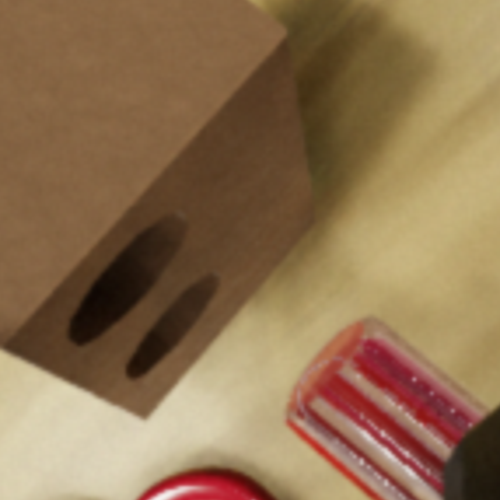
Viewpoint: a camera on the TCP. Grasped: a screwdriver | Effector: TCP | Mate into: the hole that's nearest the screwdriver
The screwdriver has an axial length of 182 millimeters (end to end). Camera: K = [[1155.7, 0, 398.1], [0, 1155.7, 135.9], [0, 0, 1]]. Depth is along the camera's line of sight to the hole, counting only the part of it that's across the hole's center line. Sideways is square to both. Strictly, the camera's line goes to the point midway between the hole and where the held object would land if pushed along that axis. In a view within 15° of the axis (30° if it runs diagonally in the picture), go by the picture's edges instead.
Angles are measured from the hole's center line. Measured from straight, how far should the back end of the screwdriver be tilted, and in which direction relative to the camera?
7.2°, away from the camera
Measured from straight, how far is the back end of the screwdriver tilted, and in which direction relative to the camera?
7.2°, toward the camera
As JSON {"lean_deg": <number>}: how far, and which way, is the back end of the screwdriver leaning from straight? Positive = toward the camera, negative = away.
{"lean_deg": 7.2}
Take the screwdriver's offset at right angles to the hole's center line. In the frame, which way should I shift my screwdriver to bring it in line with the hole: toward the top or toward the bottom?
bottom
